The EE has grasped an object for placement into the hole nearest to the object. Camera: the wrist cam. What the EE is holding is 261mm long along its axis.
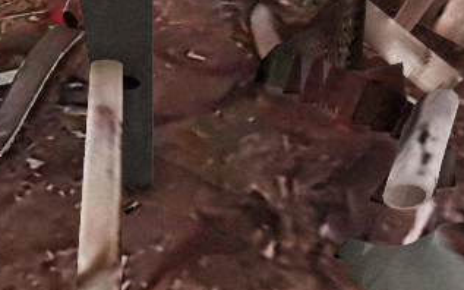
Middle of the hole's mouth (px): (122, 82)
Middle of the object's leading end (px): (106, 64)
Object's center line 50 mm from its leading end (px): (103, 145)
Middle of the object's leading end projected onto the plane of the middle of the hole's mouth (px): (106, 62)
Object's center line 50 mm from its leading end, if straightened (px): (104, 145)
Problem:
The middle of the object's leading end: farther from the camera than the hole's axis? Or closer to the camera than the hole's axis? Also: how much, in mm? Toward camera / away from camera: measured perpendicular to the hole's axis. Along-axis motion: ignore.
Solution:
Closer, 9.3 mm
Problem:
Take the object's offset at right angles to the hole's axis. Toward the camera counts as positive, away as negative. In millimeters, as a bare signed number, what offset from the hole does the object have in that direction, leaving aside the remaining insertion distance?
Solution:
9.3
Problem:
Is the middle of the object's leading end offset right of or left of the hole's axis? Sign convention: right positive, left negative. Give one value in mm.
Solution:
-7.5
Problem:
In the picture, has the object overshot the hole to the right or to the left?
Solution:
It has overshot to the left.
